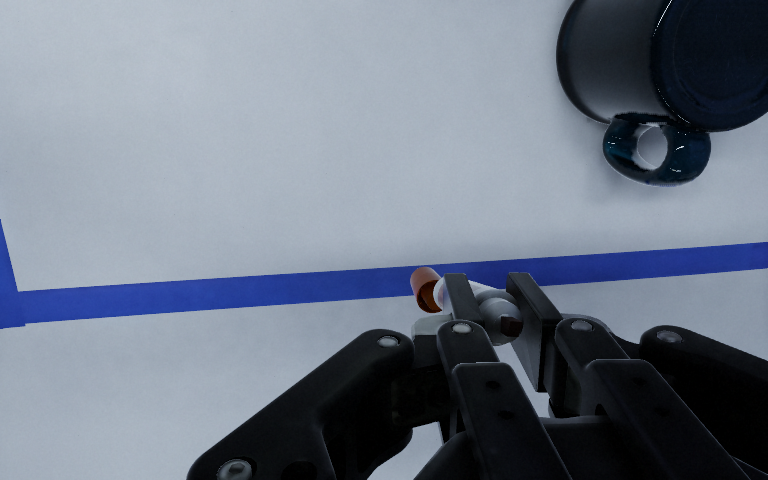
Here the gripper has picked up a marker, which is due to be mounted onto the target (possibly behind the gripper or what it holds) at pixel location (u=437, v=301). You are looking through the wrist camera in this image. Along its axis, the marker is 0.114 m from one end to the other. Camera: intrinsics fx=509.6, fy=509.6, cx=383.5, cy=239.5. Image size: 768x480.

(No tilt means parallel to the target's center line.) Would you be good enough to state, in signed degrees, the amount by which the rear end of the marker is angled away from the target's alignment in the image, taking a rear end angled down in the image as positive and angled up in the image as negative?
-20°

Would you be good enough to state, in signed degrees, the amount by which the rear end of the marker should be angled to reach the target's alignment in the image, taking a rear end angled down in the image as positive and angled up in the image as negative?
+20°

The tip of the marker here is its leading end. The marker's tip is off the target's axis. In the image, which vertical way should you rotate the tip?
Up

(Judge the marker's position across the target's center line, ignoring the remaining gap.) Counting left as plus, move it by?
5.6 mm

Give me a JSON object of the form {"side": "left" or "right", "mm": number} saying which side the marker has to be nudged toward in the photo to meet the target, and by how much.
{"side": "left", "mm": 5.6}

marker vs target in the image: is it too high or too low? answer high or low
high

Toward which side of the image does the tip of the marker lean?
Right

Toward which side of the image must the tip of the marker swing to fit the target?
Left
